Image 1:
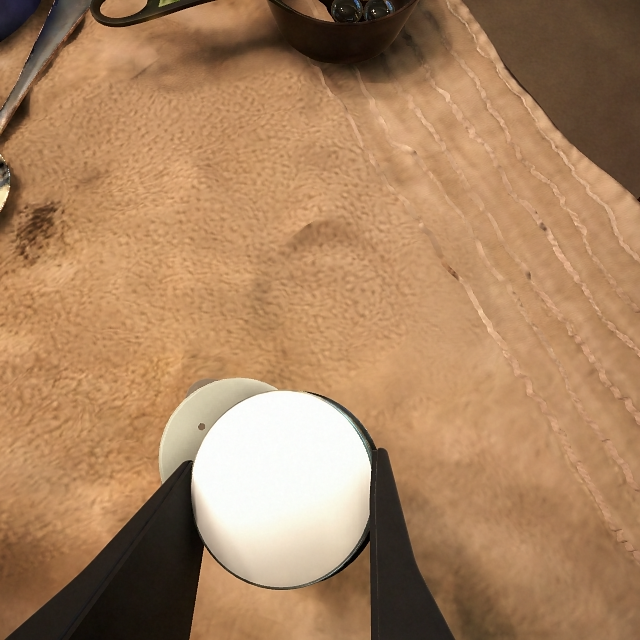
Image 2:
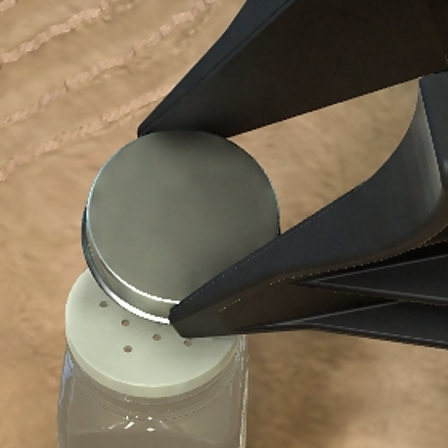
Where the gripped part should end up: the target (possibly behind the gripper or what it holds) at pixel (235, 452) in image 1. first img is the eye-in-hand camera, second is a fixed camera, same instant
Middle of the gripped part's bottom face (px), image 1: (290, 484)
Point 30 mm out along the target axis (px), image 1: (222, 443)
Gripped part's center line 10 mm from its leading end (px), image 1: (279, 485)
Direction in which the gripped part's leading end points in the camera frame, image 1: [0.18, 0.26, 0.95]
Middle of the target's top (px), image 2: (153, 312)
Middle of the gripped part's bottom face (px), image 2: (181, 233)
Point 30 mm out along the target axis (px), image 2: (150, 229)
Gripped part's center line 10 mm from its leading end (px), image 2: (183, 215)
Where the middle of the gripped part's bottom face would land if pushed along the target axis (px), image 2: (181, 258)
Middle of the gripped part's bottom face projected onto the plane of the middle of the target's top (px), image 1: (290, 484)

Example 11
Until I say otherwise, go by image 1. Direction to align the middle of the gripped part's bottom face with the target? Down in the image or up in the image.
Up

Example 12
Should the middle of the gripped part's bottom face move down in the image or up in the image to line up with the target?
Up
